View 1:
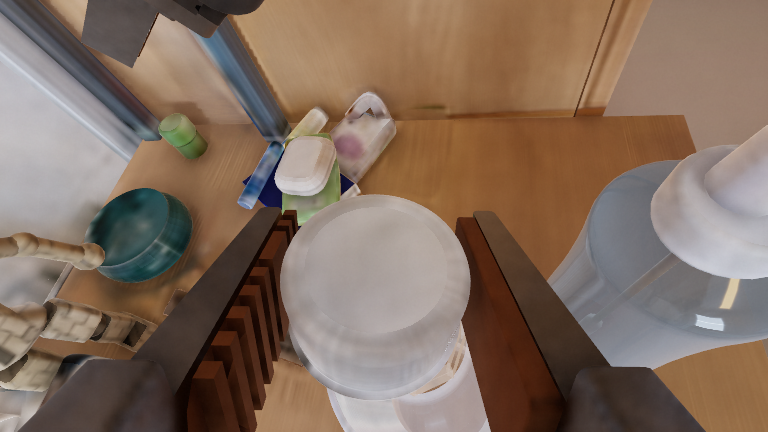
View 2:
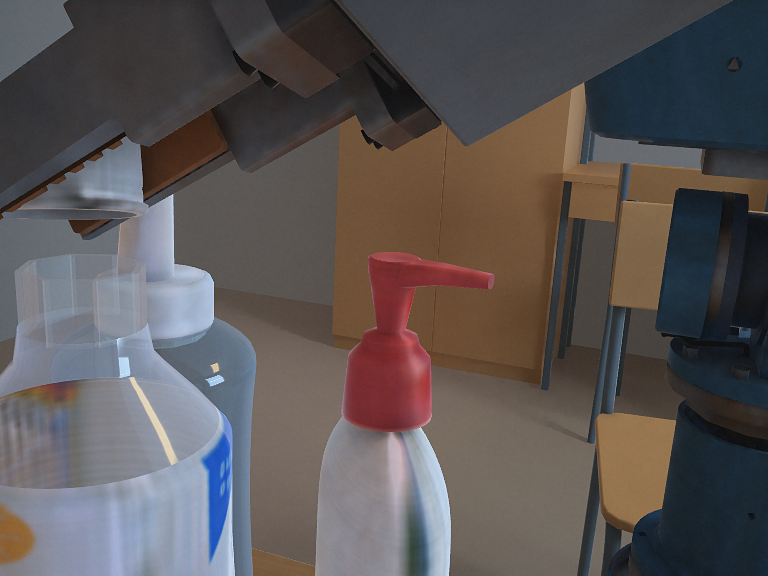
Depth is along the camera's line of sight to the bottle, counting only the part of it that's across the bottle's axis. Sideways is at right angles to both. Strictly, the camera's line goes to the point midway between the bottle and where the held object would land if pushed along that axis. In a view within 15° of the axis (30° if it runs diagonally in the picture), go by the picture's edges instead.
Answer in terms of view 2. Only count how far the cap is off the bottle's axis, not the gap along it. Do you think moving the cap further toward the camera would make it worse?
Yes
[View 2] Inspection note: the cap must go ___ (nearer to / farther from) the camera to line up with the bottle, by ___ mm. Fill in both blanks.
Farther from, 3.3 mm
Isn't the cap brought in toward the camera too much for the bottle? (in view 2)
Yes
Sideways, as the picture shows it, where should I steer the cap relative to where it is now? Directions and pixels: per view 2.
Further right
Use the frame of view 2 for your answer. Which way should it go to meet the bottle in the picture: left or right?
Right
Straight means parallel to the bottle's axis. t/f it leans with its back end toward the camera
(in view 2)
false
